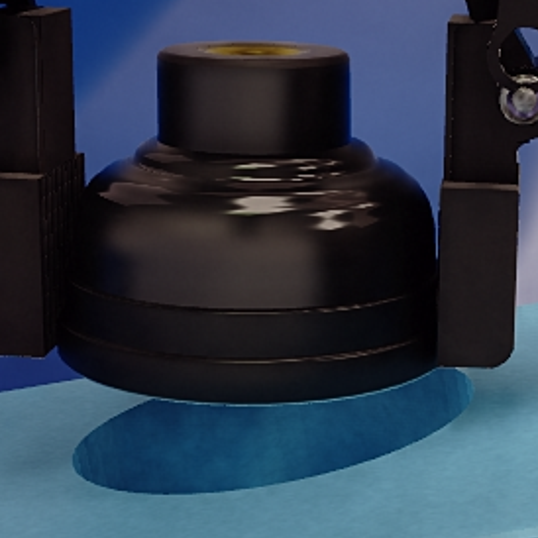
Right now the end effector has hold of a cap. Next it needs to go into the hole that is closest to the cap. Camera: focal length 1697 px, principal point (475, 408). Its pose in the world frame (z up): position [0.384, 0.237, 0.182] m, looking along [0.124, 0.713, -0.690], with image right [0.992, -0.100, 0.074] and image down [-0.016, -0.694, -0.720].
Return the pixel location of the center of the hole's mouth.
(274, 418)
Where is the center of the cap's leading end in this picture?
(258, 348)
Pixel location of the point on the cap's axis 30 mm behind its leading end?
(254, 62)
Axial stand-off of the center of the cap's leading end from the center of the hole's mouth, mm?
7.8 mm
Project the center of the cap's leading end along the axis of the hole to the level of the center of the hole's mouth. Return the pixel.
(271, 418)
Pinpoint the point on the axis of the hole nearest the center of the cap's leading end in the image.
(261, 349)
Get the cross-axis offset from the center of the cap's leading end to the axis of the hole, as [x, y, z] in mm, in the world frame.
[0.3, -0.2, 0.1]
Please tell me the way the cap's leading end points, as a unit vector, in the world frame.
[0.00, -0.44, -0.90]
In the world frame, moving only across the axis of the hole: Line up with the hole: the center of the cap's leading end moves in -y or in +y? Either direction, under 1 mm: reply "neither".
neither
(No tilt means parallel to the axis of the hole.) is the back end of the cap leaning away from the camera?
no
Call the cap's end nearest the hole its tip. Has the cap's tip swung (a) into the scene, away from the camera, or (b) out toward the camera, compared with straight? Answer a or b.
a
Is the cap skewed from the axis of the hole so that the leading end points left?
Yes
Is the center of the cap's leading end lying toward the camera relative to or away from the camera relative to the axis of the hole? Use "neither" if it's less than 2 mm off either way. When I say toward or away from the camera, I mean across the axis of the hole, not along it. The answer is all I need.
neither
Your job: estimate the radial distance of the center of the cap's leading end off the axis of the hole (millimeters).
0.4 mm
